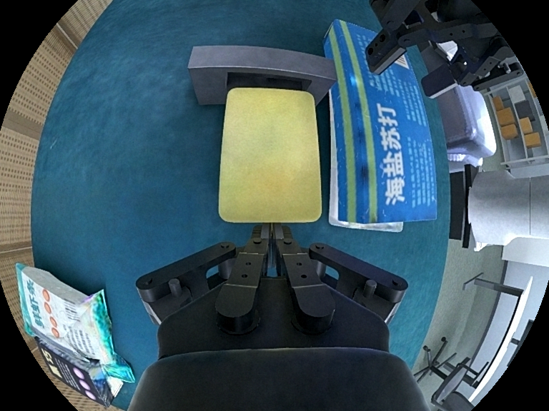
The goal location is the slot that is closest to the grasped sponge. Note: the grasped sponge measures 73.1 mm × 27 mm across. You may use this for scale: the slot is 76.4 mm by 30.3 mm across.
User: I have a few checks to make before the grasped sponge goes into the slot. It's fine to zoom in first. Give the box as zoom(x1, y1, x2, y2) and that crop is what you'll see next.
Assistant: zoom(210, 40, 420, 250)
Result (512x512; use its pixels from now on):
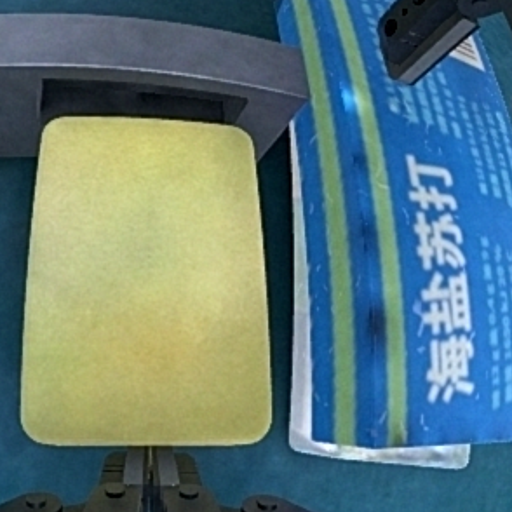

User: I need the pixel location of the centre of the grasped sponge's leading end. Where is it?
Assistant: (146, 138)

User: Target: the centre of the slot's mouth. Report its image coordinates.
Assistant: (139, 107)

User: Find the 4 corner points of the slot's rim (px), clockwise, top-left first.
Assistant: (35, 78), (250, 98), (224, 138), (37, 124)

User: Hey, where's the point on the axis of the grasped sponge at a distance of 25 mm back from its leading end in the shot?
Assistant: (146, 194)

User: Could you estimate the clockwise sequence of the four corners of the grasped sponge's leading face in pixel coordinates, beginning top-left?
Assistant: (53, 114), (243, 124), (226, 164), (59, 156)

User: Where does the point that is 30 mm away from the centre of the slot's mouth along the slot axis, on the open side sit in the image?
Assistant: (139, 174)

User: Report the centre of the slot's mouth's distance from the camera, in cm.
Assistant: 18.9 cm

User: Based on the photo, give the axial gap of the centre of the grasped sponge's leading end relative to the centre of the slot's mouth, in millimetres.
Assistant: 13

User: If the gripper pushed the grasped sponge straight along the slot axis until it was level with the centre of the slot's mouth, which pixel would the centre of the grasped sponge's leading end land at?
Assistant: (146, 111)

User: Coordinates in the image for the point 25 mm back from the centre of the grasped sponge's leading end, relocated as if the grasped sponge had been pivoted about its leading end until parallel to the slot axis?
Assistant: (146, 197)

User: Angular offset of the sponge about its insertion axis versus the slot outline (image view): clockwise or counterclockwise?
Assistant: counterclockwise

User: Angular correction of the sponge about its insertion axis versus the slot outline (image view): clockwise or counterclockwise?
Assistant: clockwise

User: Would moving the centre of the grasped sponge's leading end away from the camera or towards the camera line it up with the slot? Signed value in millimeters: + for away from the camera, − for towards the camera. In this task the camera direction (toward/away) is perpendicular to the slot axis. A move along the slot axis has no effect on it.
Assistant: -3

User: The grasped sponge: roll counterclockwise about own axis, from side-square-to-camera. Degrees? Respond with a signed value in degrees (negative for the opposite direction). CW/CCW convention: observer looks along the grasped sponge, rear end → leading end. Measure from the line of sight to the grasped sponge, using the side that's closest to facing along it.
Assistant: -5

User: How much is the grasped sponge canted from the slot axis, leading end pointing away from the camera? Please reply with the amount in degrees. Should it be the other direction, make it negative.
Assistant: 5

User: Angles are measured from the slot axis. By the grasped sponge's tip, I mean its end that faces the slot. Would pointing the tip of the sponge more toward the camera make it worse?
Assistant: No
